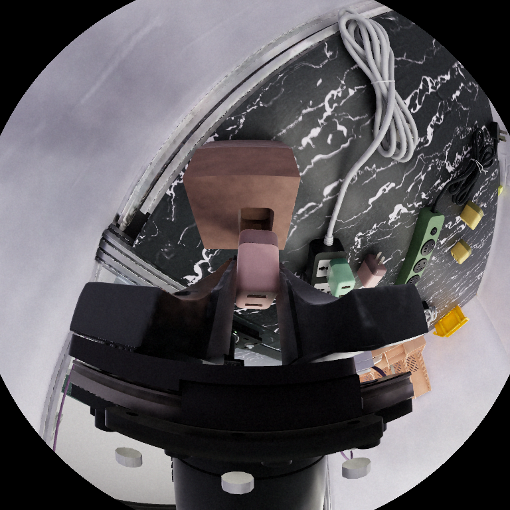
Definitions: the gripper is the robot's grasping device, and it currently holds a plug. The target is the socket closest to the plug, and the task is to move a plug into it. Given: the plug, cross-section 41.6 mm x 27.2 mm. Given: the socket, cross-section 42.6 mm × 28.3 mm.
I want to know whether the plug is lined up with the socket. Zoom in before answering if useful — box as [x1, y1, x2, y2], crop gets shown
[190, 190, 330, 330]
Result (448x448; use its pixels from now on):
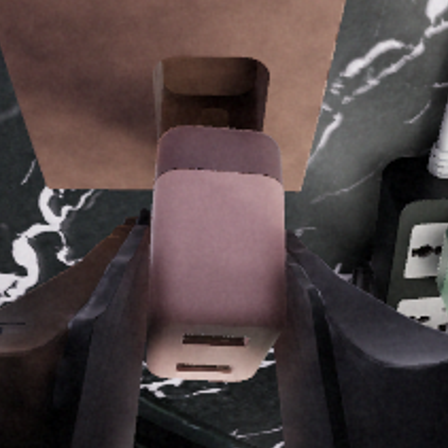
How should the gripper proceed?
Roll the plug 6° counterclockwise, as seen from its tail end. Then push it straight in.
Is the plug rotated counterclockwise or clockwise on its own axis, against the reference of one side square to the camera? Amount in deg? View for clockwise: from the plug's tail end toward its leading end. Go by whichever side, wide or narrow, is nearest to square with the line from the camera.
clockwise, 7°
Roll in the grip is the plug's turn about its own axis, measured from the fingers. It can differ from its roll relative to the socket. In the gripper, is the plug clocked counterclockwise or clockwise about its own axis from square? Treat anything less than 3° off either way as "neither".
clockwise
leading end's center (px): [212, 125]
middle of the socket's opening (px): [210, 115]
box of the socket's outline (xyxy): [151, 56, 272, 164]
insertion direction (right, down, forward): [0.00, -0.85, 0.53]
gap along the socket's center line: 3 mm
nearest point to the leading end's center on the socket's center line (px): [210, 125]
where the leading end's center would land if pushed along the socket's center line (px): [212, 116]
